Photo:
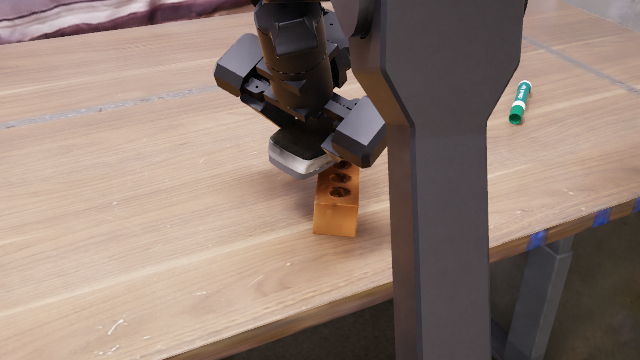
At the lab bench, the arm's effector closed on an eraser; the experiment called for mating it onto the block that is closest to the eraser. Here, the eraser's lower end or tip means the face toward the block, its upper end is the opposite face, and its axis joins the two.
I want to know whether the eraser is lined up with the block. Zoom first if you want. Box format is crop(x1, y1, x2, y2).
crop(200, 110, 380, 290)
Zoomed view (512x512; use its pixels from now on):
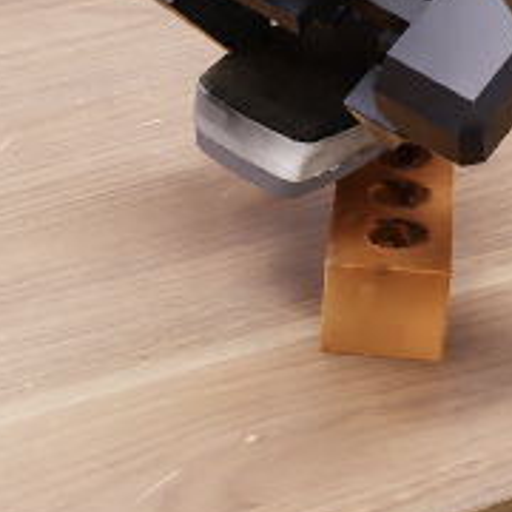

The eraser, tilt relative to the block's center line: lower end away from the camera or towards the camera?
Away

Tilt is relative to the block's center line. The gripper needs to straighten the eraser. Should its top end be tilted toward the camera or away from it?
away

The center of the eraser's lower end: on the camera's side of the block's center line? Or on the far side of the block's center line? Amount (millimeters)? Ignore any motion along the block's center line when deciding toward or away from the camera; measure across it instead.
8.4 mm to the far side
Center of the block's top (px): (393, 194)
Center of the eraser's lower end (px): (319, 123)
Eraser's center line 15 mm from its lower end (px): (328, 90)
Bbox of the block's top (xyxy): [324, 123, 456, 273]
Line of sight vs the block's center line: 59°
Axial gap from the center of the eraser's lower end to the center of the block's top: 23.0 mm
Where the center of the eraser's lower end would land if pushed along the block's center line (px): (316, 177)
